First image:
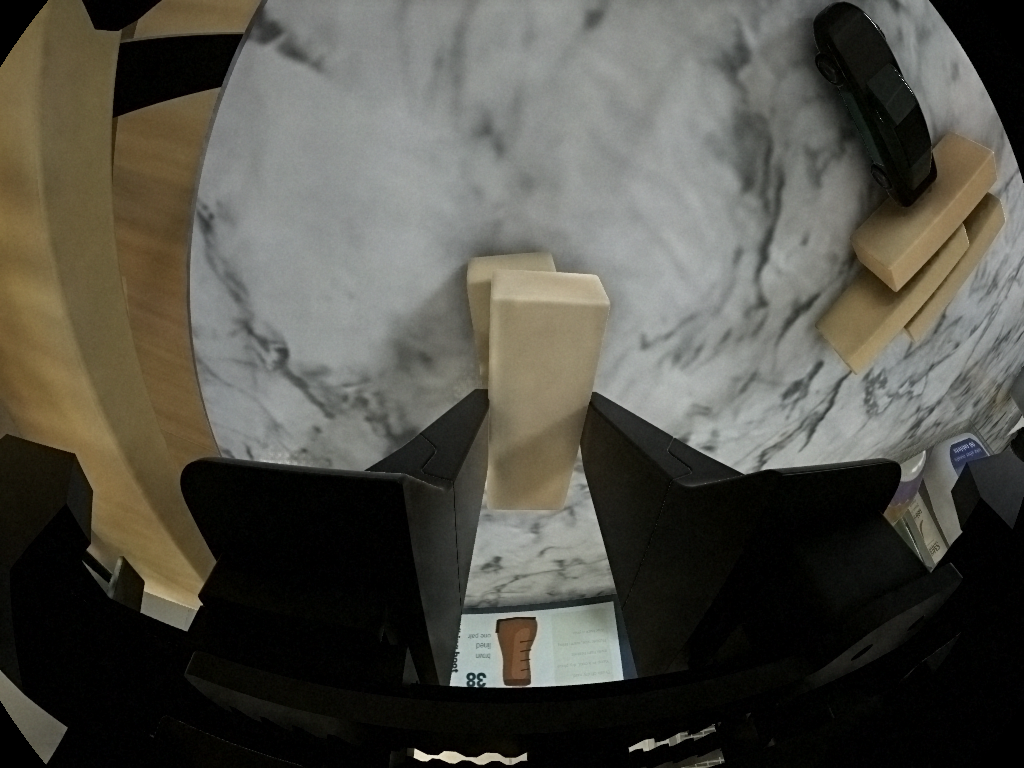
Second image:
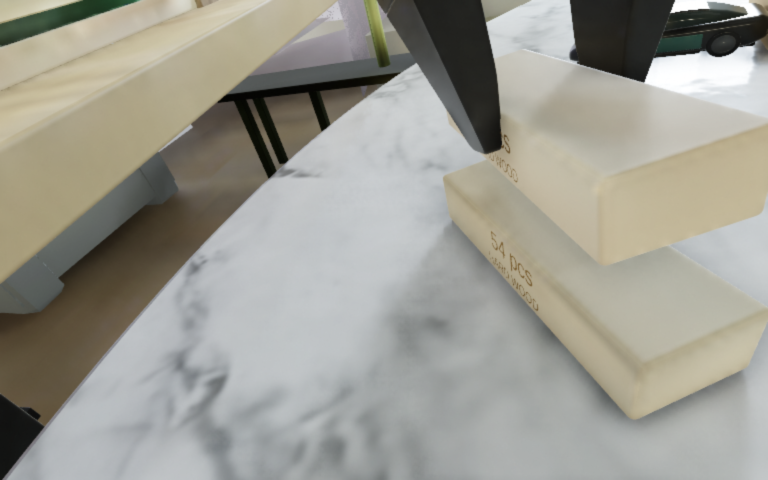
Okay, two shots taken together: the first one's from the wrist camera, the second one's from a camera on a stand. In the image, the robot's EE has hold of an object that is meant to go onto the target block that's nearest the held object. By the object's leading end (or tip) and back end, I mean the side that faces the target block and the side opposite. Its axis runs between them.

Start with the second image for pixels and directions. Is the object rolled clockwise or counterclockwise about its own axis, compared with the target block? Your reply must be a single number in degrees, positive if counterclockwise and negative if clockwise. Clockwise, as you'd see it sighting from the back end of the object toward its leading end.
-7

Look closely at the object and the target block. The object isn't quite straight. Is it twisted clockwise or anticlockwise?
clockwise

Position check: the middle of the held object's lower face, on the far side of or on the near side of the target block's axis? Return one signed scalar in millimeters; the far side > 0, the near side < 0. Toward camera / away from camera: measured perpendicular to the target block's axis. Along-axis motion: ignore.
7

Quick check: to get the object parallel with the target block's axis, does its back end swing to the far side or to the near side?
near side

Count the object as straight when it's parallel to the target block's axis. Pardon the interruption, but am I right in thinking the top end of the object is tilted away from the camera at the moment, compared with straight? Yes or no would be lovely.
Yes

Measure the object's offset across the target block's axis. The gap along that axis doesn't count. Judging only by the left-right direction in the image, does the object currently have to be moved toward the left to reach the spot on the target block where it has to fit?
No

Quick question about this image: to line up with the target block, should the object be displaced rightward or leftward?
It should be displaced rightward.

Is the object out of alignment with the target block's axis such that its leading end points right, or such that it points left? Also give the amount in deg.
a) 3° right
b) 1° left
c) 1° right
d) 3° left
a

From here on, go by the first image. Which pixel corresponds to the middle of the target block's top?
(520, 382)

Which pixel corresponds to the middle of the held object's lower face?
(533, 393)

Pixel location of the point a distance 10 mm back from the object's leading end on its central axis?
(535, 418)

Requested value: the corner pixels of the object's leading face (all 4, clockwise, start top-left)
(492, 267), (598, 273), (559, 476), (487, 475)

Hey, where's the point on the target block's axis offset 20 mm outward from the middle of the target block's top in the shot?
(524, 430)

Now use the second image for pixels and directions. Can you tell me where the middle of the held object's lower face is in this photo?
(552, 155)

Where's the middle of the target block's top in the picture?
(558, 220)

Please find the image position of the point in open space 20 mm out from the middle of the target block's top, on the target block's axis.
(558, 138)

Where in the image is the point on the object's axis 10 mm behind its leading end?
(550, 111)

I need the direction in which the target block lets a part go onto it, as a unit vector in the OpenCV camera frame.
[0.24, 0.78, 0.58]

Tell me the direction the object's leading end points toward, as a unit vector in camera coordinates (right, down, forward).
[0.27, 0.80, 0.53]

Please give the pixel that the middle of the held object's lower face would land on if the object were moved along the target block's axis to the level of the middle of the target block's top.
(553, 202)

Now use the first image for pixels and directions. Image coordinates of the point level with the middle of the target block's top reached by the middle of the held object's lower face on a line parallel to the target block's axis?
(530, 365)
